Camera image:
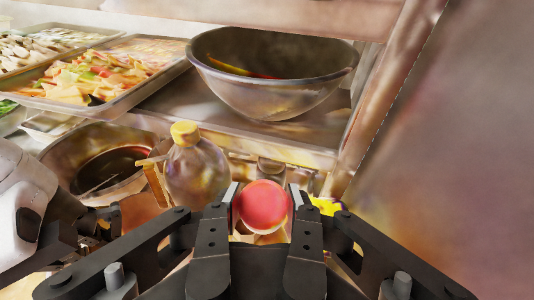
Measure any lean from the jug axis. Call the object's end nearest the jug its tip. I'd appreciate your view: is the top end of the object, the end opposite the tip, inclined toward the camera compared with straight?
Yes

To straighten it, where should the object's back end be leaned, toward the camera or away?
It should be leaned away from the camera.

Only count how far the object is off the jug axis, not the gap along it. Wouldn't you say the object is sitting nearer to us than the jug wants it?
Yes

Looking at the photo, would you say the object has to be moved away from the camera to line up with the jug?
Yes

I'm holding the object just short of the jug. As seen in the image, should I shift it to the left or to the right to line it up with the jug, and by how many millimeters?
To the left, 14 mm
